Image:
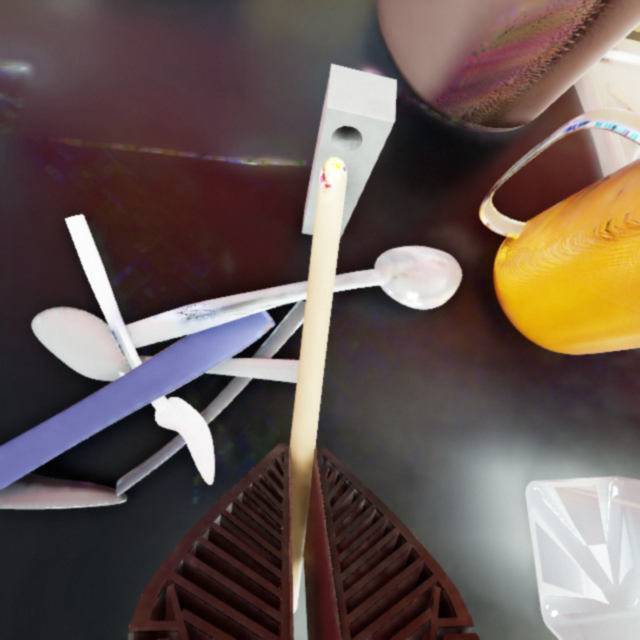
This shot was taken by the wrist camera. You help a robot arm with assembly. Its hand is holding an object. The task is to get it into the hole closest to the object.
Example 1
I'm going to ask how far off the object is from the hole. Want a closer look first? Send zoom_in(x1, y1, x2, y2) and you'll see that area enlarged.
zoom_in(230, 110, 420, 300)
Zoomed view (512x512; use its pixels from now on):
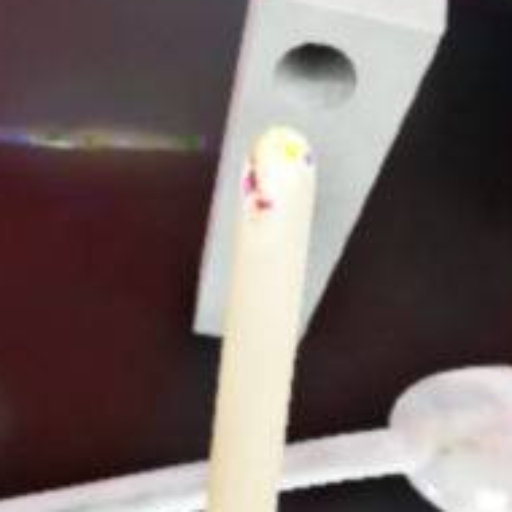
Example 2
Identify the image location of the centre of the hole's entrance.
[314, 79]
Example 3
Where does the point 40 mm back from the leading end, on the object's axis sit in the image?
[250, 425]
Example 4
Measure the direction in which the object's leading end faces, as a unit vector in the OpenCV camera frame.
[0.11, -0.98, 0.17]
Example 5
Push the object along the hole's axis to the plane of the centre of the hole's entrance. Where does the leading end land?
[286, 101]
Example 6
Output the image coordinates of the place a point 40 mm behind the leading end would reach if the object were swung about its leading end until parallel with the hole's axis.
[255, 418]
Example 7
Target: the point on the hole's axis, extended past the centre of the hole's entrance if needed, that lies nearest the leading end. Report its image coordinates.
[311, 115]
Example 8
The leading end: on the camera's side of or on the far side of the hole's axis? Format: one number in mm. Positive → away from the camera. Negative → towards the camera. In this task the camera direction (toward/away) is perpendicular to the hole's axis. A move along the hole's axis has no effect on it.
3.9
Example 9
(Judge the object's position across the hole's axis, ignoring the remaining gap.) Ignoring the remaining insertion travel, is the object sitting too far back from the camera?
Yes.
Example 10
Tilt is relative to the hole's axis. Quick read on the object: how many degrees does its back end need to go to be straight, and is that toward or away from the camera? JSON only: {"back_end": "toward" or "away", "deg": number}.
{"back_end": "toward", "deg": 3}
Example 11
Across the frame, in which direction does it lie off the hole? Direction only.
left
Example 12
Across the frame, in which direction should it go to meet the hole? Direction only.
right
